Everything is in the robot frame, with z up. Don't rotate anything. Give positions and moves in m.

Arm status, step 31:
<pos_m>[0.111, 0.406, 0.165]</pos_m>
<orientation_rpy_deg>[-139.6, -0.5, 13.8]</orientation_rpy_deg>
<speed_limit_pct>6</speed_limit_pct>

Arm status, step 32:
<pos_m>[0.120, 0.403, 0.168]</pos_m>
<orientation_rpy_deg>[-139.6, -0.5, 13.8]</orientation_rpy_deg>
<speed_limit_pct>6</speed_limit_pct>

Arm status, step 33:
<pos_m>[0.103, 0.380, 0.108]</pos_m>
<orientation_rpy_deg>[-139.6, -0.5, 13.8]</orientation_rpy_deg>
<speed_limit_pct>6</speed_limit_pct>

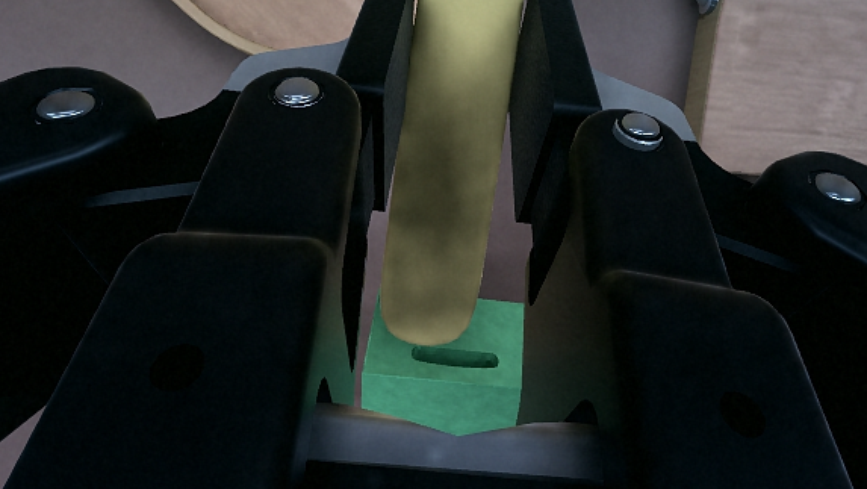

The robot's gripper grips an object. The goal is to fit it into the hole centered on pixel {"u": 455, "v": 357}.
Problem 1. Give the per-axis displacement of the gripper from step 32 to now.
[-0.017, -0.023, -0.060]
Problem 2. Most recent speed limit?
6%
